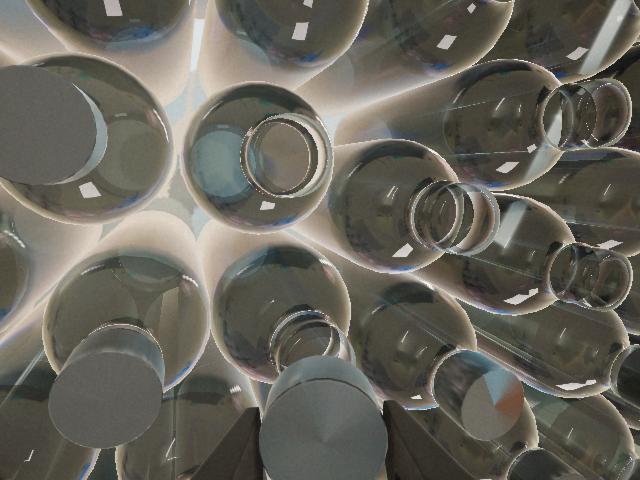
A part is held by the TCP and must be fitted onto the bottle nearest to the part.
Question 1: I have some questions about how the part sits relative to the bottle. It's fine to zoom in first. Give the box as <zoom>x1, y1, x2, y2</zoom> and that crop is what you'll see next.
<zoom>190, 250, 420, 480</zoom>
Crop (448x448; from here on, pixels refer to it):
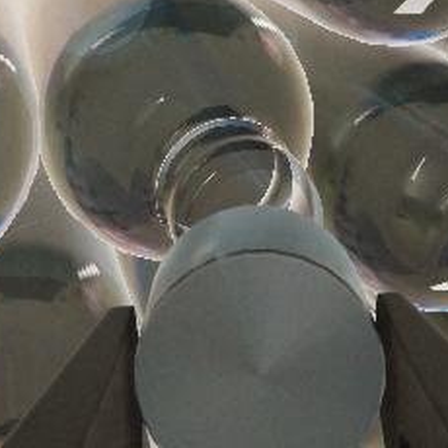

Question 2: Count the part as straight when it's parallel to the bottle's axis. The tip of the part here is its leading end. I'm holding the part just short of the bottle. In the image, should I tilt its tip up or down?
Up
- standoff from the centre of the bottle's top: 29.2 mm
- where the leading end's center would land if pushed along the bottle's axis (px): [202, 218]
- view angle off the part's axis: 23°
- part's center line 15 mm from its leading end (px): [259, 367]
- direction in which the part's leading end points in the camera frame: [-0.02, -0.04, 1.00]
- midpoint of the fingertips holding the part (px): [257, 340]
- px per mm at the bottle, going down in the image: 5.7
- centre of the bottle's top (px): [254, 227]

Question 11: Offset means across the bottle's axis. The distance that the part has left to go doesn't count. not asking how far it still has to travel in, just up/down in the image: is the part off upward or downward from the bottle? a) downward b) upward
b

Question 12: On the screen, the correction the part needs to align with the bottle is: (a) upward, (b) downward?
(b) downward
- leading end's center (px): [256, 311]

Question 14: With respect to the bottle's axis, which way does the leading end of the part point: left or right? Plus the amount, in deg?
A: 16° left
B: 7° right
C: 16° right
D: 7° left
C
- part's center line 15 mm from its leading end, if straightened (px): [296, 379]
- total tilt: 18°
